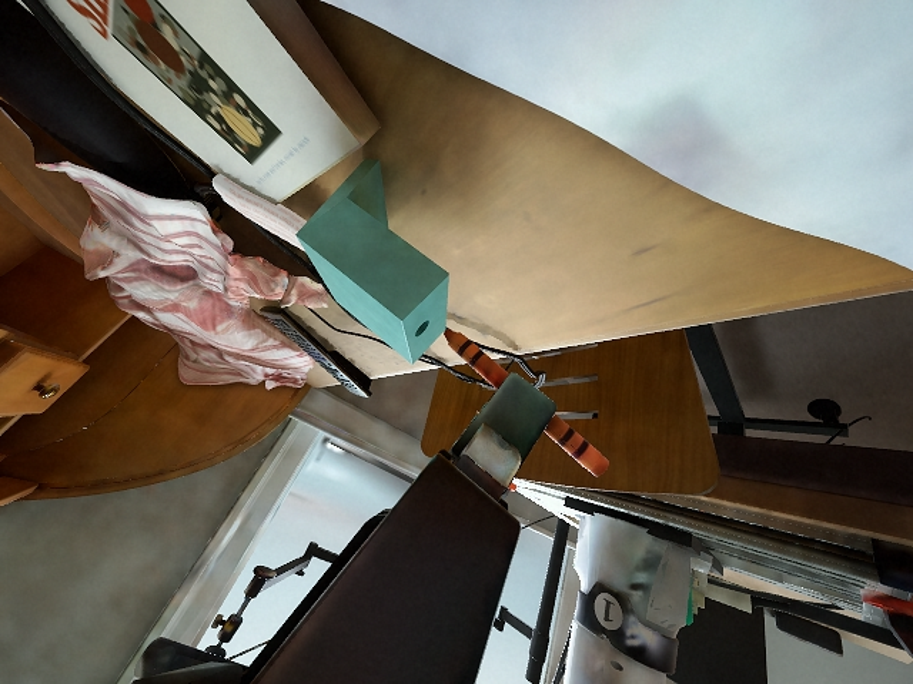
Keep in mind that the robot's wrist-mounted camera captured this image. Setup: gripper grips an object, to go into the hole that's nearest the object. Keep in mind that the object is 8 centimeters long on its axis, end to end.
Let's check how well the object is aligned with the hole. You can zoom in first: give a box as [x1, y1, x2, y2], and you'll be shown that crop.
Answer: [370, 240, 520, 390]
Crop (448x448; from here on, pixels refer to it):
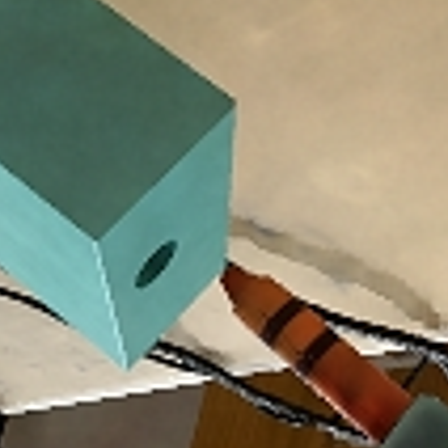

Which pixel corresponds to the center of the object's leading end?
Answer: [225, 272]

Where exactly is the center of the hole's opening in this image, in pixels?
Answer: [156, 264]

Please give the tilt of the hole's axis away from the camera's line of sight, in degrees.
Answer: 72

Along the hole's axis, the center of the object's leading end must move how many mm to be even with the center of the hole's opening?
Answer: 9 mm

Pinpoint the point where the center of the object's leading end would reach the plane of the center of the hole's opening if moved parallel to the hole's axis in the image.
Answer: [179, 236]

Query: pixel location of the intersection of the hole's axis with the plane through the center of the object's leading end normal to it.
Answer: [202, 301]

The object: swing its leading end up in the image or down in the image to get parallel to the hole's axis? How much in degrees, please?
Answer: 3° down

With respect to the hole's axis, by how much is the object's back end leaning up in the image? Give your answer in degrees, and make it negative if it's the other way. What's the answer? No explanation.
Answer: -3

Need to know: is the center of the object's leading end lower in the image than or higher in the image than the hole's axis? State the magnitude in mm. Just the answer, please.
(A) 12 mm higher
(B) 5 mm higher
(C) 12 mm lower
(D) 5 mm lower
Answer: B

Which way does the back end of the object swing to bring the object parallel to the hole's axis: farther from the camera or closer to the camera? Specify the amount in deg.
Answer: 2° farther

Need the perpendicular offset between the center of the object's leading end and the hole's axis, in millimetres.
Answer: 5
